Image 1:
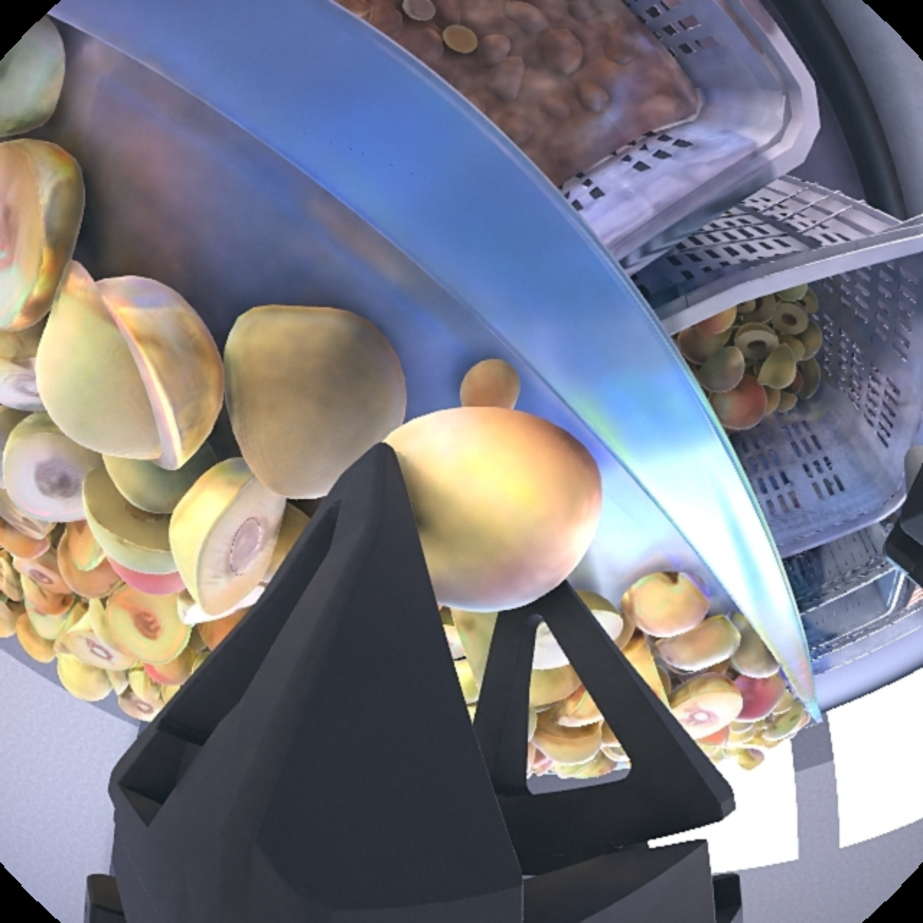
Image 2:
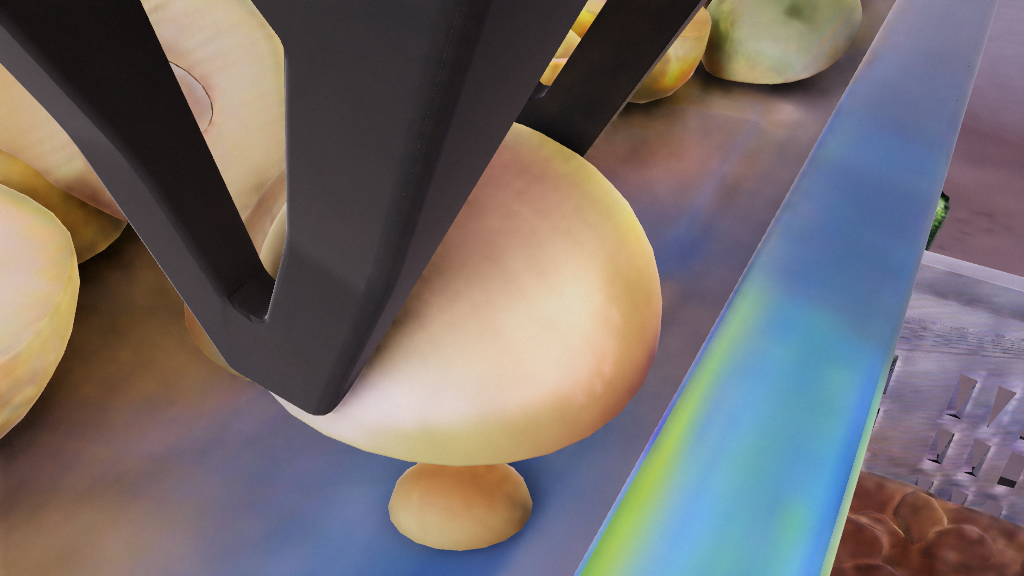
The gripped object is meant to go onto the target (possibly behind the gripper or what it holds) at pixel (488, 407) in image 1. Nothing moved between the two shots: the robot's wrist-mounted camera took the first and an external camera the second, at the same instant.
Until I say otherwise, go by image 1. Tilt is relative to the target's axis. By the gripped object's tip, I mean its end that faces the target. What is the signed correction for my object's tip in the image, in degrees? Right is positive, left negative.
2.2°
